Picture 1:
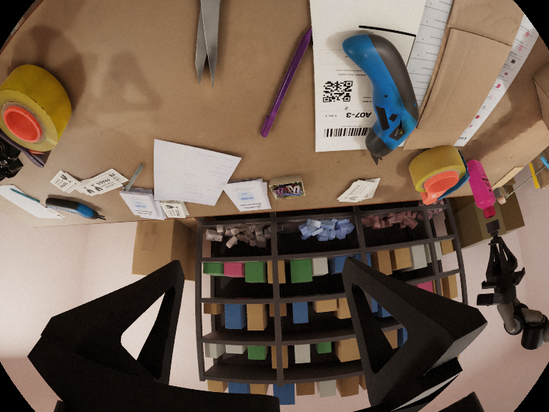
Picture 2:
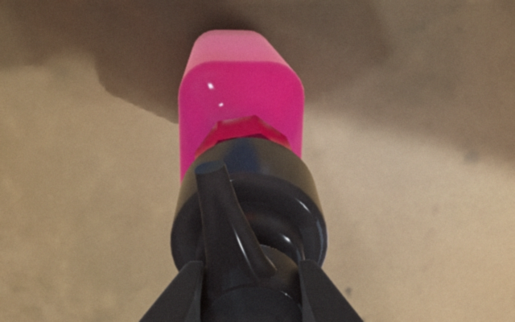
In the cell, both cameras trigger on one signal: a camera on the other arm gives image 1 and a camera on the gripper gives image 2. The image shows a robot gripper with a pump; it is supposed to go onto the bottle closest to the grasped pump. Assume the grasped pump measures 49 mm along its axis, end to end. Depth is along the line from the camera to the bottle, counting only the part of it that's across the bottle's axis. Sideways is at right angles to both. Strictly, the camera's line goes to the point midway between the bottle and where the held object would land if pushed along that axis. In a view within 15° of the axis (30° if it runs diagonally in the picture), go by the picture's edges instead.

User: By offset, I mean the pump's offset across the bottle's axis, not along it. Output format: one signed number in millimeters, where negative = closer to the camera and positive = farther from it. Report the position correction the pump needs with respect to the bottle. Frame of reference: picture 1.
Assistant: -0.6

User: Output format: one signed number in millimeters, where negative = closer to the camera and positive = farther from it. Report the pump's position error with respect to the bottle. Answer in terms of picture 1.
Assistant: 0.6

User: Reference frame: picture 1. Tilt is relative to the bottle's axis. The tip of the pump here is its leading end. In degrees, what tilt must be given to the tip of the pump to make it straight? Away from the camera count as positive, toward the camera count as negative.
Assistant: +5°

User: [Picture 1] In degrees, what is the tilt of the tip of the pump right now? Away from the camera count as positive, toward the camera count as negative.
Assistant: -5°
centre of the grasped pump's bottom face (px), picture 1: [491, 221]
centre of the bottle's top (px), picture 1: [490, 216]
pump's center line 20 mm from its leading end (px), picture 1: [494, 230]
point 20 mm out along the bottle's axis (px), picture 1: [492, 225]
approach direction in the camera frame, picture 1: [-0.04, -0.93, 0.38]
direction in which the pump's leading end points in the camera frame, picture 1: [-0.12, -0.94, 0.32]
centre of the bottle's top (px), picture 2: [247, 184]
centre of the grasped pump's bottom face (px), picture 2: [248, 201]
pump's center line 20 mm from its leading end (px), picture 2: [249, 243]
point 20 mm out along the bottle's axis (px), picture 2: [252, 214]
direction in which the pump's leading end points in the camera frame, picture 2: [-0.03, -0.40, 0.92]
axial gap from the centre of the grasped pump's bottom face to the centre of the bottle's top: 11.3 mm
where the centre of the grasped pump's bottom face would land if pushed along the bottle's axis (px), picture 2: [245, 185]
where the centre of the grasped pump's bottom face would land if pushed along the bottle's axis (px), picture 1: [490, 216]

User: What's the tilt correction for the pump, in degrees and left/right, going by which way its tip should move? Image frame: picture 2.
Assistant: 3° left

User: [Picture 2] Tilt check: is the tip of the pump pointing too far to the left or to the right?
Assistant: right
